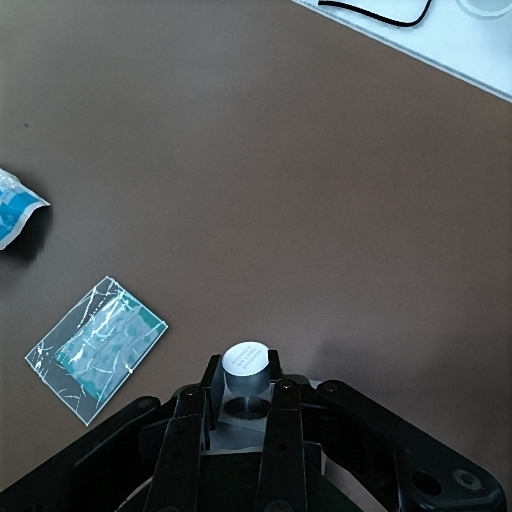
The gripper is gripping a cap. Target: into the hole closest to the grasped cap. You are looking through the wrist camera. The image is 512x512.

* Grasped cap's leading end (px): [249, 377]
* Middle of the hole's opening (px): [248, 407]
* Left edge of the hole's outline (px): [224, 406]
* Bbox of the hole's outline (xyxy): [224, 397, 273, 419]
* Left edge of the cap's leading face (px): [226, 379]
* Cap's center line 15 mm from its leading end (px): [246, 357]
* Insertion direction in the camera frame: [-0.04, 0.99, -0.16]
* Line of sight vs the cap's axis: 47°
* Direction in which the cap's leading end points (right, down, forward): [0.12, 0.95, 0.29]
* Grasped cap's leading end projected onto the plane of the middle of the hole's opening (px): [248, 407]

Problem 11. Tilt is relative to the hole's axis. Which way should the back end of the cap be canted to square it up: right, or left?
It should be canted right.

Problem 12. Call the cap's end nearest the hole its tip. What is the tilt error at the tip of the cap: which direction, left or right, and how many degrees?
Right, 9°

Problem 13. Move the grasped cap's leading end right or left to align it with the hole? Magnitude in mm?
Right, 0.2 mm

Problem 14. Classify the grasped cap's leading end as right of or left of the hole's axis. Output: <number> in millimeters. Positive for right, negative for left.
-0.2

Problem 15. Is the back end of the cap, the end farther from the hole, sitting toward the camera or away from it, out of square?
Toward the camera

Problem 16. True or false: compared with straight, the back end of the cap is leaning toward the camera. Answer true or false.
true
